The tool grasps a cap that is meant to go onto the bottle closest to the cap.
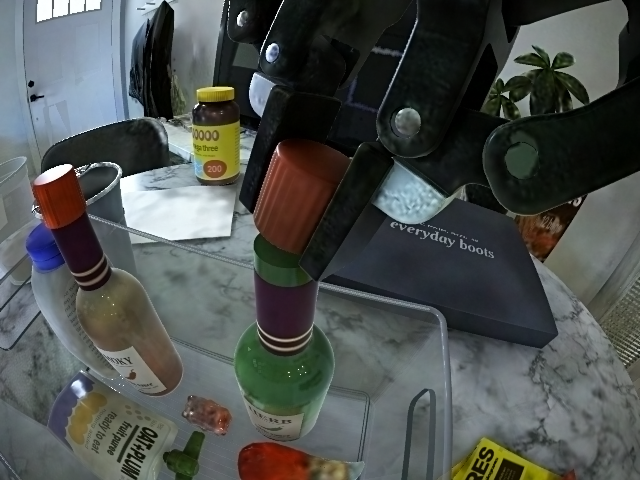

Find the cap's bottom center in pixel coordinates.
x=293, y=224
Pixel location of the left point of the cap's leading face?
x=253, y=213
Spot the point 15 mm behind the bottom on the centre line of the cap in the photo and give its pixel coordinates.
x=313, y=181
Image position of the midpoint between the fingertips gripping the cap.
x=298, y=229
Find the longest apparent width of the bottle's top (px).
69 px
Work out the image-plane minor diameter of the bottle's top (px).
44 px
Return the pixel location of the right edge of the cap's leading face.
x=332, y=236
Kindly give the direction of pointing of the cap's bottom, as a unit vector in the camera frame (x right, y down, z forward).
[-0.38, 0.71, 0.59]
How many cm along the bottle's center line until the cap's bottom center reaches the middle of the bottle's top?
0.64 cm
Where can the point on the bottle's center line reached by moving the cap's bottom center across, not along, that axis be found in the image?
x=289, y=226
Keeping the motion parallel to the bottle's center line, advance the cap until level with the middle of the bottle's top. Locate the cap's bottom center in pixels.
x=292, y=242
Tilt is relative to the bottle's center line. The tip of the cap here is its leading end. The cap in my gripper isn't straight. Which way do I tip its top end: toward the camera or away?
Away from the camera.
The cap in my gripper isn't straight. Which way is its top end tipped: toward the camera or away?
Toward the camera.
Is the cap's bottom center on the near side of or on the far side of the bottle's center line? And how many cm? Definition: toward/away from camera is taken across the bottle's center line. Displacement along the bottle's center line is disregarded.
Far side, 0.09 cm
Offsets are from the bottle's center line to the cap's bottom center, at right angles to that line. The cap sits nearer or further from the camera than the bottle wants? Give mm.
Further, 0.9 mm.
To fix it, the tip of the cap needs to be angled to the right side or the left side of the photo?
It needs to be angled to the right side.
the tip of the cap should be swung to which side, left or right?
right
